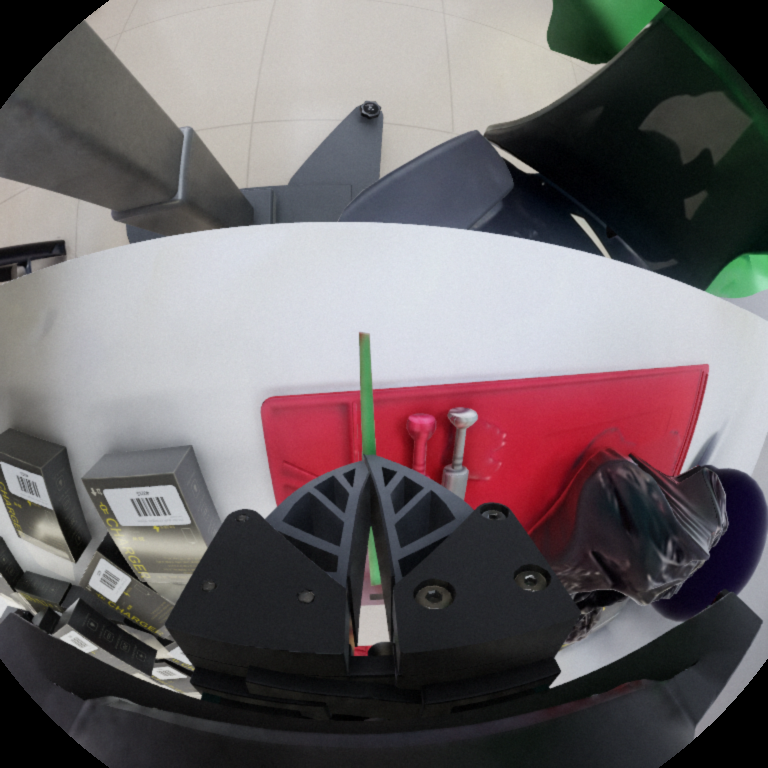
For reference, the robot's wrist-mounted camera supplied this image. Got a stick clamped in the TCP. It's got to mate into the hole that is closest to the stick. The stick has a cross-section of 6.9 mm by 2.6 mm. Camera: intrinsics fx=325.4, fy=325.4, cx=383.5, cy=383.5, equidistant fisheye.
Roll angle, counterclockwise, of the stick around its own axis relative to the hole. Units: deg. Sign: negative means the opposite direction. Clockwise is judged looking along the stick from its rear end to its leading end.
-1
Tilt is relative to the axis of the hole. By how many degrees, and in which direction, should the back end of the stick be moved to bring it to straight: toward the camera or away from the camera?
2°, away from the camera
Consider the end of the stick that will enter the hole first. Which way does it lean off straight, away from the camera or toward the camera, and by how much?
Away from the camera, 2°
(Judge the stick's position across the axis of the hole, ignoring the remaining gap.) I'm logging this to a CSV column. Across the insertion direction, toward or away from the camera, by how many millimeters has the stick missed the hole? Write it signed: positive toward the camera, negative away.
-6.2
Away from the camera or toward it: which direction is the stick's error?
Away from the camera.
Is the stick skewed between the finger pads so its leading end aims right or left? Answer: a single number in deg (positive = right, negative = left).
1
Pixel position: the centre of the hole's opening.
[377, 596]
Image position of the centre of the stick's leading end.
[376, 584]
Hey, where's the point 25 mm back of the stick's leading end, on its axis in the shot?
[374, 554]
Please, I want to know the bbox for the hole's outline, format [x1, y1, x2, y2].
[369, 593, 386, 600]
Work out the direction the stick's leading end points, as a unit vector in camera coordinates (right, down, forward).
[0.02, 0.94, 0.33]
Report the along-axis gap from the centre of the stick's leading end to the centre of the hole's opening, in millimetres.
2.6
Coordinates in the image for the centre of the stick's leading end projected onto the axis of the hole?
[377, 593]
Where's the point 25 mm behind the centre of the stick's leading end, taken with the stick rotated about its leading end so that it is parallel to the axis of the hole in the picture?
[374, 552]
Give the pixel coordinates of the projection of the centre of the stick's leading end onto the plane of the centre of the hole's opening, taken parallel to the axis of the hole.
[377, 587]
